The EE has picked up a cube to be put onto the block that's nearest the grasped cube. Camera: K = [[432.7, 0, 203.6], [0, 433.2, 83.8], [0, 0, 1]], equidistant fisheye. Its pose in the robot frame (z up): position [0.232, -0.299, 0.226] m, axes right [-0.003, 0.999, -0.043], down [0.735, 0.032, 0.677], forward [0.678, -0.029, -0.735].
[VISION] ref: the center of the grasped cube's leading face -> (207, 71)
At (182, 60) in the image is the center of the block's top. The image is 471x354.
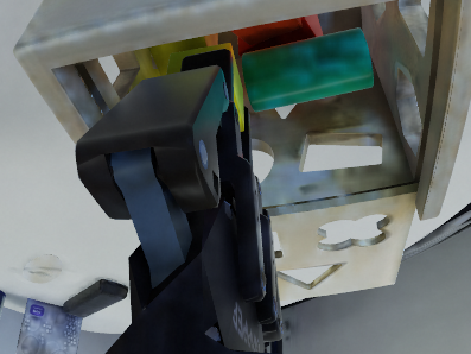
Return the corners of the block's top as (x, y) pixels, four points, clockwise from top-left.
(145, 44), (202, 32), (217, 76), (165, 86)
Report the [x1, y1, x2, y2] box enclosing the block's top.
[145, 32, 217, 86]
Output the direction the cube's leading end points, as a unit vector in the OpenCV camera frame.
[0.04, -0.64, 0.77]
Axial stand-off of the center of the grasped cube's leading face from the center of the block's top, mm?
10.4 mm
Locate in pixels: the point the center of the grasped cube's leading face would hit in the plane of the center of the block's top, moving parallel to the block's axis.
(208, 58)
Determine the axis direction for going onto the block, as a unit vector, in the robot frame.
[0.00, 0.00, -1.00]
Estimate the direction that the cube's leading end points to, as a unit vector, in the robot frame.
[0.05, 0.00, -1.00]
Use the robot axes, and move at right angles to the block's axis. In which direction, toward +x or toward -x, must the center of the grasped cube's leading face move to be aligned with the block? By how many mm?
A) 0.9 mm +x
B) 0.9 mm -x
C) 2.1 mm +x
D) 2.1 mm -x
C
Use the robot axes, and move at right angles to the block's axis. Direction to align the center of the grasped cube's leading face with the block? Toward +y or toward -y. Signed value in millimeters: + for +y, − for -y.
-13.0
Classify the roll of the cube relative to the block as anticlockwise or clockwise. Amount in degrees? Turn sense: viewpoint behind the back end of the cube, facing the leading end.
Clockwise, 2°
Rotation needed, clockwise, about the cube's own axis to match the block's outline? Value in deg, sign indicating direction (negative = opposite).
-2
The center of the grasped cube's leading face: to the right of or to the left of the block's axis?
Right
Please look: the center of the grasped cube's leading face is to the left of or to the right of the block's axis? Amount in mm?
Right, 12.8 mm
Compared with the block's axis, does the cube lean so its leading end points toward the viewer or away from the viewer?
Away
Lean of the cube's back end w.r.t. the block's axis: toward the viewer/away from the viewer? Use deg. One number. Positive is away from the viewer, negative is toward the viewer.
-3
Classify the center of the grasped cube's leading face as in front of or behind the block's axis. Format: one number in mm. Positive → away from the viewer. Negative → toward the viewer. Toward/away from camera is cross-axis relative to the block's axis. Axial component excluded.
-3.1
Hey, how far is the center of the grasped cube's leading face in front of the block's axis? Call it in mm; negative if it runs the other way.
+3.1
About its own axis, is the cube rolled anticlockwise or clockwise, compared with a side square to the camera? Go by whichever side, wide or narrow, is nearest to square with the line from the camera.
Anticlockwise
